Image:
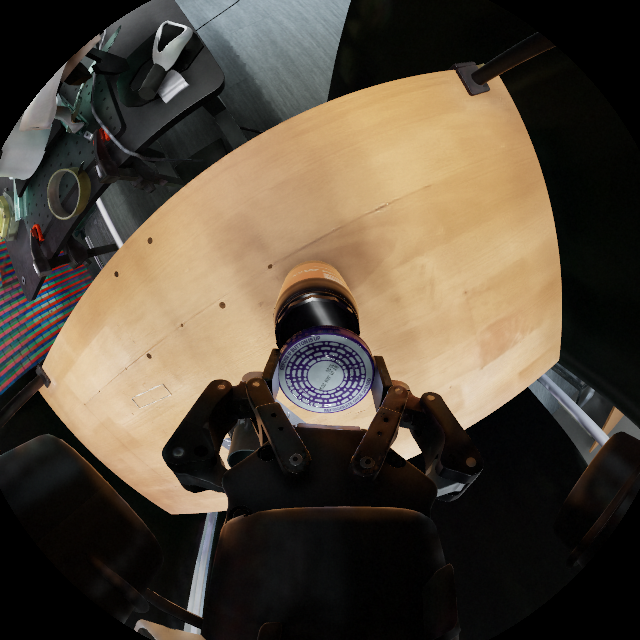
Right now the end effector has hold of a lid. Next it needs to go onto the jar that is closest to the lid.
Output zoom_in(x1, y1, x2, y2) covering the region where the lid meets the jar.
zoom_in(230, 240, 400, 410)
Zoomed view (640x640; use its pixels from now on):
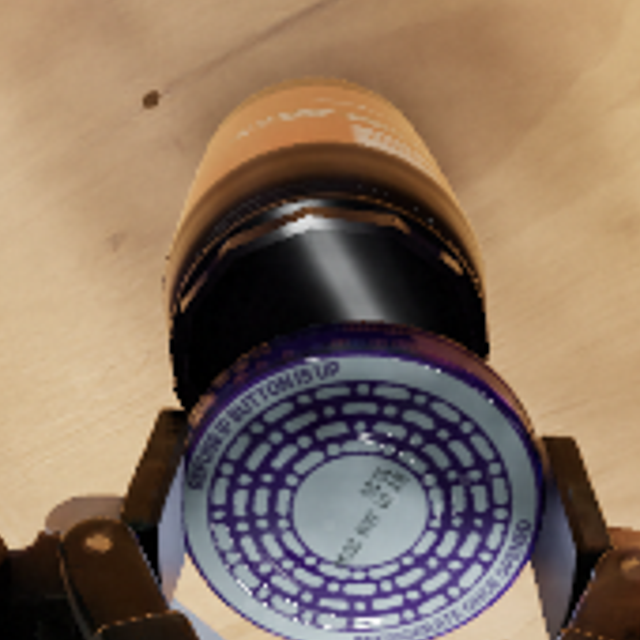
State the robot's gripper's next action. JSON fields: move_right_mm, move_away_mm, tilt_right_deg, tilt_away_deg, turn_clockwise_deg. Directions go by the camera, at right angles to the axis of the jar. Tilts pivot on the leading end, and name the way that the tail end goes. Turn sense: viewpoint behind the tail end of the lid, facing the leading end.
{"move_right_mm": -2.7, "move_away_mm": -18.7, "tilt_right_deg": 4, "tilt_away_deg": 2, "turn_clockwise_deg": 0}
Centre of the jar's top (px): (331, 370)
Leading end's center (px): (360, 488)
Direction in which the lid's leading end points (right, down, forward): [0.01, -0.36, 0.93]
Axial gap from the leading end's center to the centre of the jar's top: 12.3 mm
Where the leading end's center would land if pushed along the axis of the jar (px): (355, 453)
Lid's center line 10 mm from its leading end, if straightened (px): (364, 519)
